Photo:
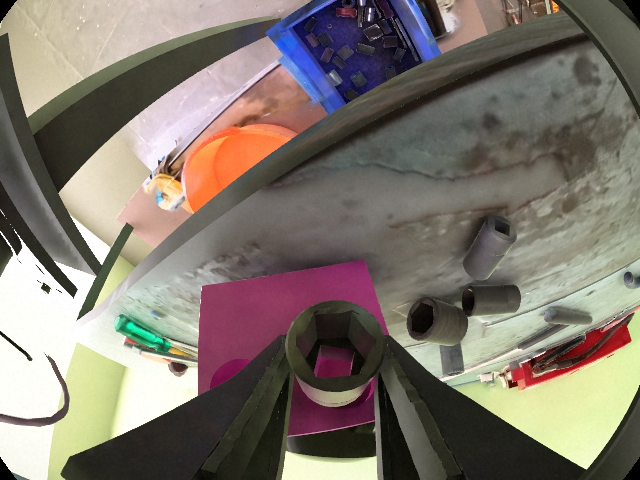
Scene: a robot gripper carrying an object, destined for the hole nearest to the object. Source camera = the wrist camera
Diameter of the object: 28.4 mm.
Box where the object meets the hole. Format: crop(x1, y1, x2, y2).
crop(230, 310, 400, 480)
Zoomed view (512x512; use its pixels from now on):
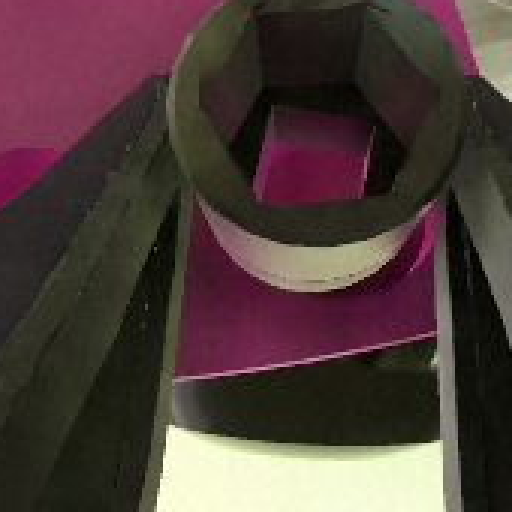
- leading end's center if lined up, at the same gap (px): (343, 180)
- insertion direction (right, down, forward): [0.05, 0.65, 0.76]

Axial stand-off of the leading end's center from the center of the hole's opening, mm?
Unclear when looking along the axis: probably 10 to 23 mm. A look from the side would help.
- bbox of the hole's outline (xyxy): [234, 101, 444, 298]
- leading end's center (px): (311, 191)

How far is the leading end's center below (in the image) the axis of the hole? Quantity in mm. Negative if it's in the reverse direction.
1

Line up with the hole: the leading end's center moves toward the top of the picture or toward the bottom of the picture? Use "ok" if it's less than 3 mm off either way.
ok
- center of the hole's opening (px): (340, 197)
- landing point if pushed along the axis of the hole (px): (311, 207)
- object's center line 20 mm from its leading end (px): (314, 151)
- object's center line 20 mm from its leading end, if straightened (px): (311, 155)
